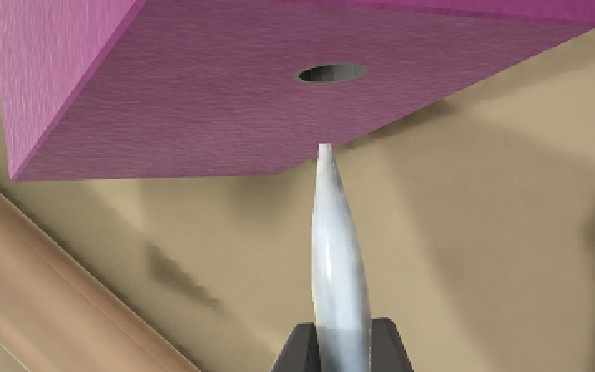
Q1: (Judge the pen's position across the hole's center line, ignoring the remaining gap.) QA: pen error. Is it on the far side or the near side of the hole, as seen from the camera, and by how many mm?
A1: Far side, 2 mm
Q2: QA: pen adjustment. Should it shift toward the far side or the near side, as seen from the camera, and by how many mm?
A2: Near side, 2 mm
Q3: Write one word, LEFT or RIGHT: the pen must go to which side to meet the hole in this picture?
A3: RIGHT
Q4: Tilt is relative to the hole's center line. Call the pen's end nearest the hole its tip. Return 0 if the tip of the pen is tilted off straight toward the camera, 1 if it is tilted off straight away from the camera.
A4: 0
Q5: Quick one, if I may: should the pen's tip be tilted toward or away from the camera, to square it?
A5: Away
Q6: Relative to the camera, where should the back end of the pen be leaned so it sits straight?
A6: Toward the camera
